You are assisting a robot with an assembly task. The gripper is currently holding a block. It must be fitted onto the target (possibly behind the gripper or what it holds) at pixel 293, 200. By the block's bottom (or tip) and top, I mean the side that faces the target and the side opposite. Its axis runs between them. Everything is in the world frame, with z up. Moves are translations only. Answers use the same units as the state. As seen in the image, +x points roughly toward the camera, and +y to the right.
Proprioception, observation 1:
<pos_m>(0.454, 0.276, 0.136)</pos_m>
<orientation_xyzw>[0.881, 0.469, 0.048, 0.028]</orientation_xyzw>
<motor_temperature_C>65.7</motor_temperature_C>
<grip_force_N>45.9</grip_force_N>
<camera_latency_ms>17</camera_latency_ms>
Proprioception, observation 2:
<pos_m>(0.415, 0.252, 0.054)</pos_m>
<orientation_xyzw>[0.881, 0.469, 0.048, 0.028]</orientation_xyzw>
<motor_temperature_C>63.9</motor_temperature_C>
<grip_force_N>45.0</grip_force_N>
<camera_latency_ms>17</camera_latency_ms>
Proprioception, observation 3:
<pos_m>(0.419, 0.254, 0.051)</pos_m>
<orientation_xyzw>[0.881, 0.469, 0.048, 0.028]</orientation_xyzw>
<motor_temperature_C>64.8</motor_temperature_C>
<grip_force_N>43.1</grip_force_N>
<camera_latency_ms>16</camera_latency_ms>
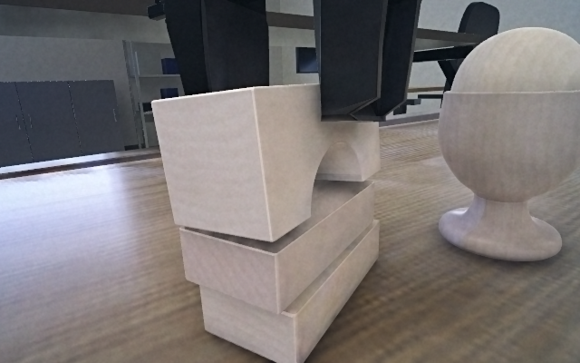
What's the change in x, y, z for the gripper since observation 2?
(0.004, 0.002, -0.003)

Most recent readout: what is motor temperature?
64.8 C

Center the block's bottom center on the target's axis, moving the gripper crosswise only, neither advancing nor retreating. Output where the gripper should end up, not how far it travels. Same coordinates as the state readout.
(0.417, 0.253, 0.051)

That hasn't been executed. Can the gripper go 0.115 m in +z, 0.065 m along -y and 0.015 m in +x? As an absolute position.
(0.434, 0.189, 0.166)
